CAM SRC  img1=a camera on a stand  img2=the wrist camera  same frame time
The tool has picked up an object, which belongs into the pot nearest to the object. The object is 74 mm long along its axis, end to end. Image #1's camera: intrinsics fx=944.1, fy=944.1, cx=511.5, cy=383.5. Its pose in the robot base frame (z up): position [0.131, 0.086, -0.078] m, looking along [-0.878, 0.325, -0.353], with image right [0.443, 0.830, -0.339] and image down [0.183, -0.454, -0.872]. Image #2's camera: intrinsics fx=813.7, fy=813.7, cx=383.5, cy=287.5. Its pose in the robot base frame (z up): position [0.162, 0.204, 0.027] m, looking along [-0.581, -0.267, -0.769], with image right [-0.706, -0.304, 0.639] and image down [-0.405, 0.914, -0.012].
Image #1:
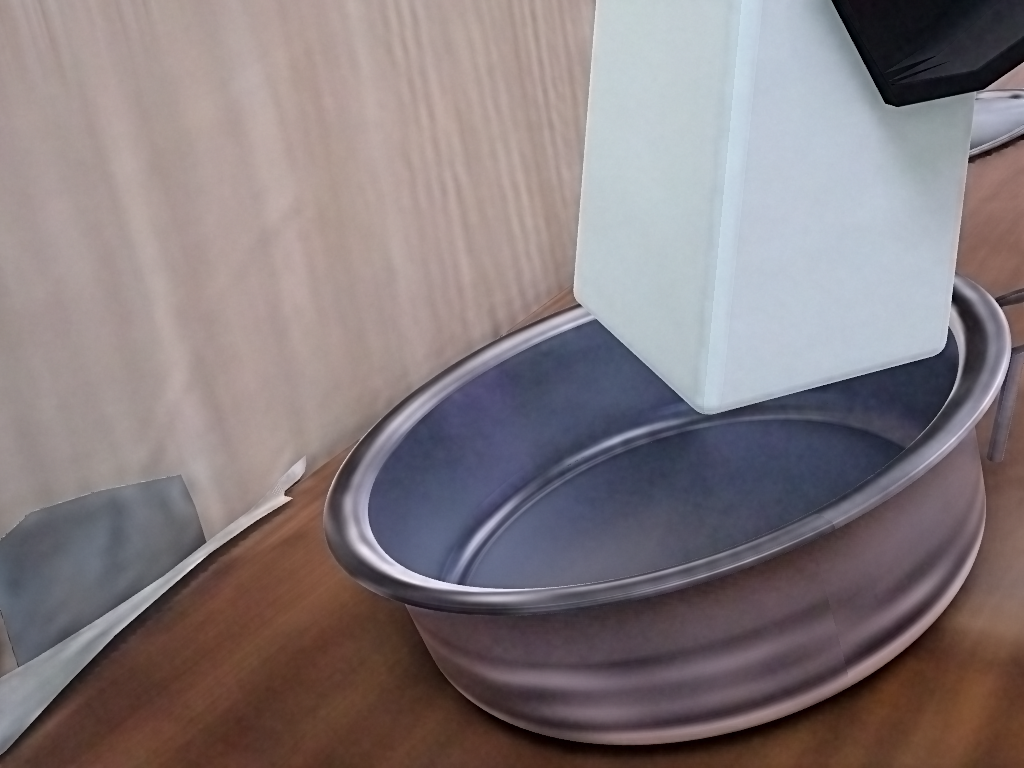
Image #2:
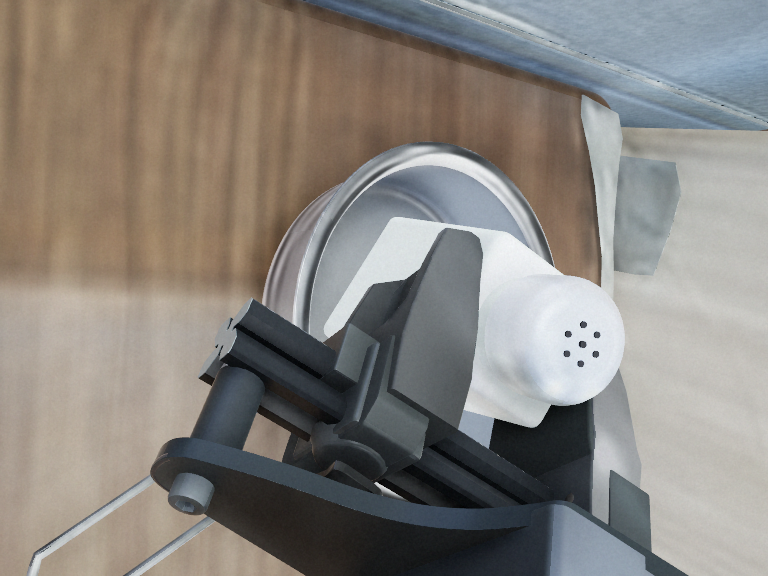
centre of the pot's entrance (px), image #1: [635, 388]
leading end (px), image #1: [746, 327]
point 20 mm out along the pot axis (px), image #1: [594, 267]
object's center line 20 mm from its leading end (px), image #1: [761, 173]
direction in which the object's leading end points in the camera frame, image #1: [0.04, 0.86, 0.51]
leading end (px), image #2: [409, 308]
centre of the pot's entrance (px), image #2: [447, 324]
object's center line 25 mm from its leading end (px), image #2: [452, 317]
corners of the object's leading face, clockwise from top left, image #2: [391, 213], [493, 287], [426, 401], [318, 331]
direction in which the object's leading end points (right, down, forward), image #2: [-0.35, -0.05, 0.93]
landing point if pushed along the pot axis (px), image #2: [380, 308]
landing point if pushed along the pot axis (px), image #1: [767, 404]
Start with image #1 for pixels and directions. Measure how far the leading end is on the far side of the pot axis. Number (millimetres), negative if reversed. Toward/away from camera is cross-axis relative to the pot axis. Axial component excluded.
-17
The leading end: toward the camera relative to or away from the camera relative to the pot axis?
toward
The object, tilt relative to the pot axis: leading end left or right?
left
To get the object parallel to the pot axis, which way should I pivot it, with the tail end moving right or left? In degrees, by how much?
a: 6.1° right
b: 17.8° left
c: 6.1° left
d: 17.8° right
b
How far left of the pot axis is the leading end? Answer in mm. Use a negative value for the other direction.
-17
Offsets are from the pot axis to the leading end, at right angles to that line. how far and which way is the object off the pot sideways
17 mm right
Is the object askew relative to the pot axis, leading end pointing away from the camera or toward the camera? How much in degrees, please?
away, 8.0°
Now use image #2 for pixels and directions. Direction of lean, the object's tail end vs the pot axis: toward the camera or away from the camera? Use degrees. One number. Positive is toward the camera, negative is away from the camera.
19.0
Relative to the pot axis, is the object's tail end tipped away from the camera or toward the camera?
toward
